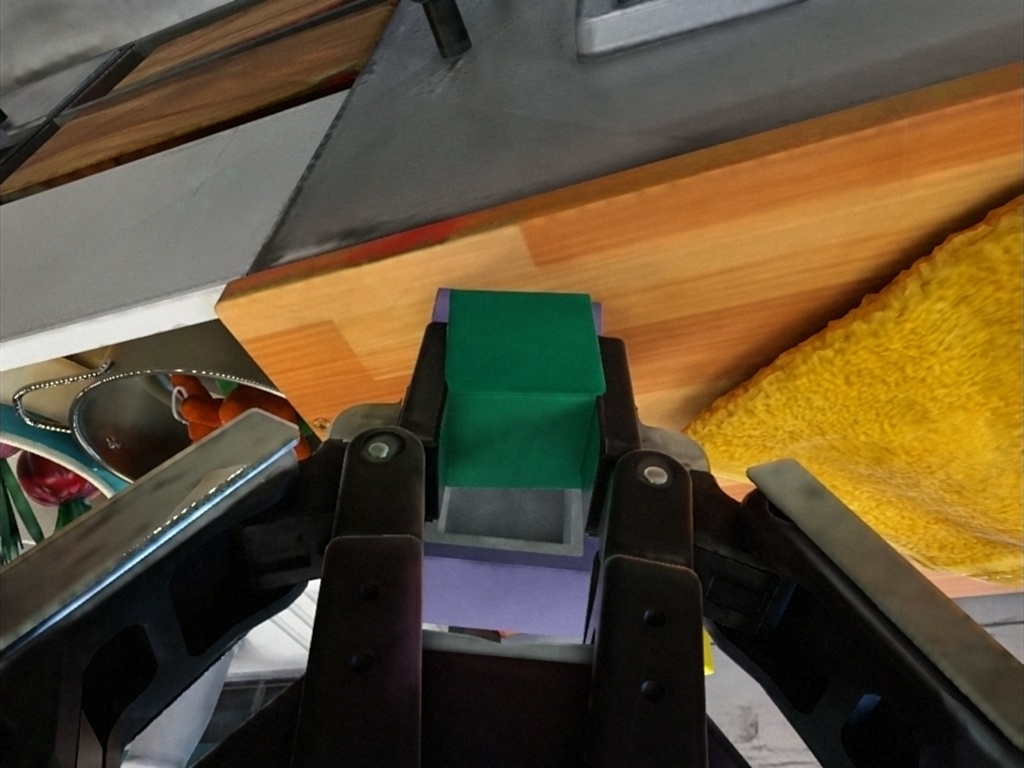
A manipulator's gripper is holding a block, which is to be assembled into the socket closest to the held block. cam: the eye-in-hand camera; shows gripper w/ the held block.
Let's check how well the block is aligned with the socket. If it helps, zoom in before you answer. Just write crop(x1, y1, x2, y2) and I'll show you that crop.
crop(380, 270, 680, 570)
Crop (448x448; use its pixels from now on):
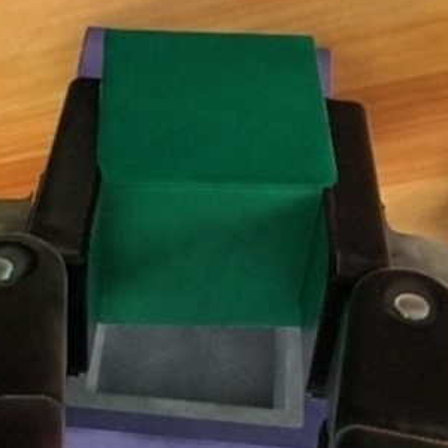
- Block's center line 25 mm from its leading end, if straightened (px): [211, 126]
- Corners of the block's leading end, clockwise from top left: [104, 173], [289, 178], [307, 329], [96, 326]
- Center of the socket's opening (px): [192, 318]
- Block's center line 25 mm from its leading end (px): [211, 124]
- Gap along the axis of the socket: 15.7 mm
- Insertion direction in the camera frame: [-0.06, 0.68, 0.73]
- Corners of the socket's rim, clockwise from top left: [110, 236], [288, 253], [285, 410], [84, 391]
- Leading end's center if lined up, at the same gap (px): [198, 256]
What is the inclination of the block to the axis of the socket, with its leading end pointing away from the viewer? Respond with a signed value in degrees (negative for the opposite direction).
-1
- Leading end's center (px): [199, 247]
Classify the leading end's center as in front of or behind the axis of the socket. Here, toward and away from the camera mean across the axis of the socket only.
Behind
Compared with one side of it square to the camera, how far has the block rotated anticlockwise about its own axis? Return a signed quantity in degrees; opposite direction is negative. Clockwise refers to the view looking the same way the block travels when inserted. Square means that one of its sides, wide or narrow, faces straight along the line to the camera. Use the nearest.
+6
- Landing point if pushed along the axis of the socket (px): [193, 309]
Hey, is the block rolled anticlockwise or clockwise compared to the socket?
Anticlockwise
